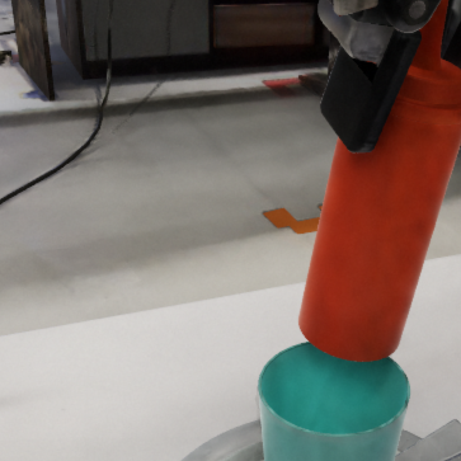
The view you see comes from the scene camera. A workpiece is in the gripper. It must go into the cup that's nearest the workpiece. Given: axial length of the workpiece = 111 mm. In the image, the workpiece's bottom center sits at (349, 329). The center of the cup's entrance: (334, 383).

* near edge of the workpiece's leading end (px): (347, 360)
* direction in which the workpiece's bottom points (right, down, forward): [-0.23, 0.83, 0.50]
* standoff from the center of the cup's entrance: 6 mm
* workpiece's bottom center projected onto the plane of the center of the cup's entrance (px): (347, 344)
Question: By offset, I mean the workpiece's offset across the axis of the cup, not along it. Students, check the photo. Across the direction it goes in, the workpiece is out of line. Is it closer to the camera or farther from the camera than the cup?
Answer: Farther
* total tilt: 8.3°
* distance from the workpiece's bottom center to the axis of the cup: 21 mm
